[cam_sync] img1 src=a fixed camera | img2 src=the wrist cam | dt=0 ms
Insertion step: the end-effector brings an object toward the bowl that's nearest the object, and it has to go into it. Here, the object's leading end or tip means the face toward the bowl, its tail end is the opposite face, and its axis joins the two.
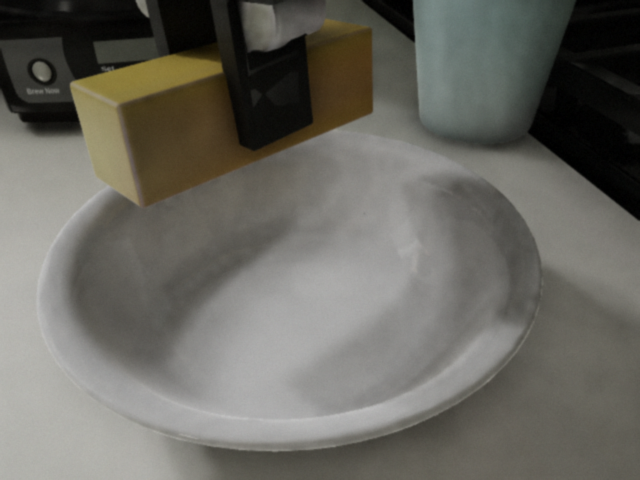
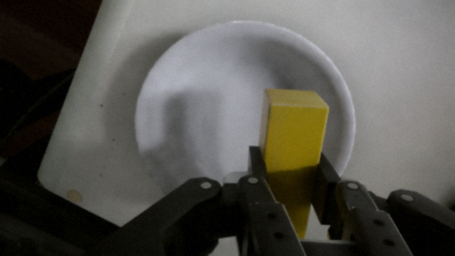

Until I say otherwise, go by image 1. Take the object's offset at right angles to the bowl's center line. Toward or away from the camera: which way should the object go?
Toward the camera
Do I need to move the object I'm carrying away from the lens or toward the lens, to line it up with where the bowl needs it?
I need to move it toward the lens.
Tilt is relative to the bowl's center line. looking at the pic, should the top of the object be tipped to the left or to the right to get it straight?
right
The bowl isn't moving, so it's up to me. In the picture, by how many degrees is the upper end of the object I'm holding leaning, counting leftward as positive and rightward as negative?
2.0°
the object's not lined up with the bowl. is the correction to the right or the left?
to the right
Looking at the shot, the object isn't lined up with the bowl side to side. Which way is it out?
Left
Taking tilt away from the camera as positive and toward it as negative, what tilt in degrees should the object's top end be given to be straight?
-4.4°
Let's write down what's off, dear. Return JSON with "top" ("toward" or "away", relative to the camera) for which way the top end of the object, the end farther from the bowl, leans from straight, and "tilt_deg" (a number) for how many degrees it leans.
{"top": "away", "tilt_deg": 4.4}
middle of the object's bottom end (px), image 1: (245, 143)
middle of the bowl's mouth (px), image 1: (289, 237)
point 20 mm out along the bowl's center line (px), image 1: (286, 176)
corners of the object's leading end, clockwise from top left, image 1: (94, 178), (317, 96), (374, 113), (143, 210)
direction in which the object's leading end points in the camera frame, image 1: [0.06, 0.84, 0.54]
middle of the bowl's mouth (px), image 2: (241, 136)
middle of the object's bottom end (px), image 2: (280, 159)
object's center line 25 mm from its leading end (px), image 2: (288, 182)
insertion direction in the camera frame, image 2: [0.09, -0.35, 0.93]
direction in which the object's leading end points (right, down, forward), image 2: [0.01, -0.37, 0.93]
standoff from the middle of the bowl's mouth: 19.9 mm
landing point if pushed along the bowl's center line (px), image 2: (277, 145)
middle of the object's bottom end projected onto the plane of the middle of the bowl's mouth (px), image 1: (251, 201)
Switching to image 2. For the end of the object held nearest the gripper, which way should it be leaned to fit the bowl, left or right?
left
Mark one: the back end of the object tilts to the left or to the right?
right
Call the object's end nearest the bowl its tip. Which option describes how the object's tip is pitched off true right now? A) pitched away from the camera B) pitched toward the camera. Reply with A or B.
B
